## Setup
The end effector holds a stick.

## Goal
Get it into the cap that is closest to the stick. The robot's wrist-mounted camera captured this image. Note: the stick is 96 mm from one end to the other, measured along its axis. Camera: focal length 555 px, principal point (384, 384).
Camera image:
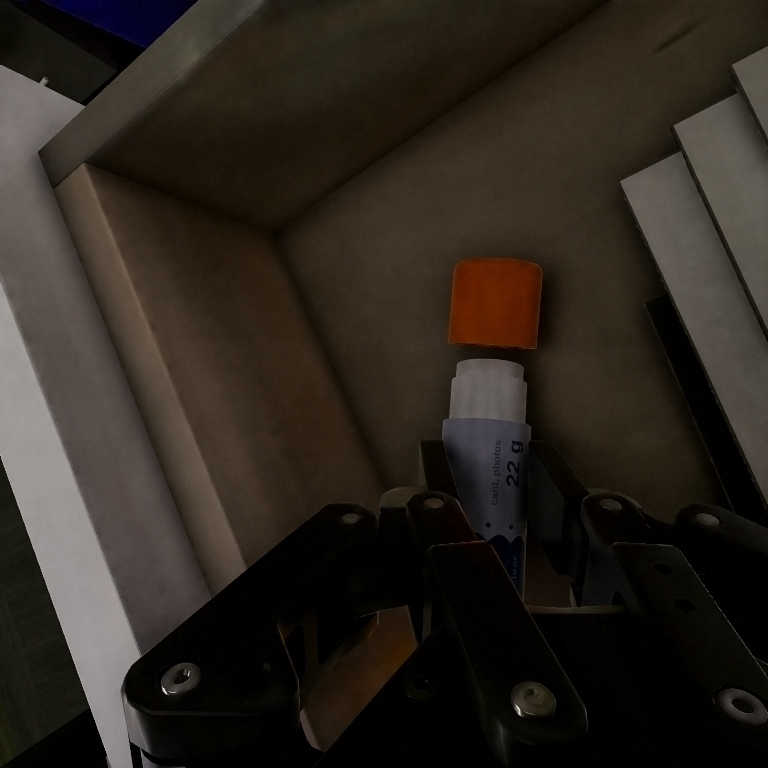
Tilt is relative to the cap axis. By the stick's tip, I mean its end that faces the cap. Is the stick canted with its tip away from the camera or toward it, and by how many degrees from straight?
Tip away from the camera, 14.4°
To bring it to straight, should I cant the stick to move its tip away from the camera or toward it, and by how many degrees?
Tip toward the camera, 14.4°
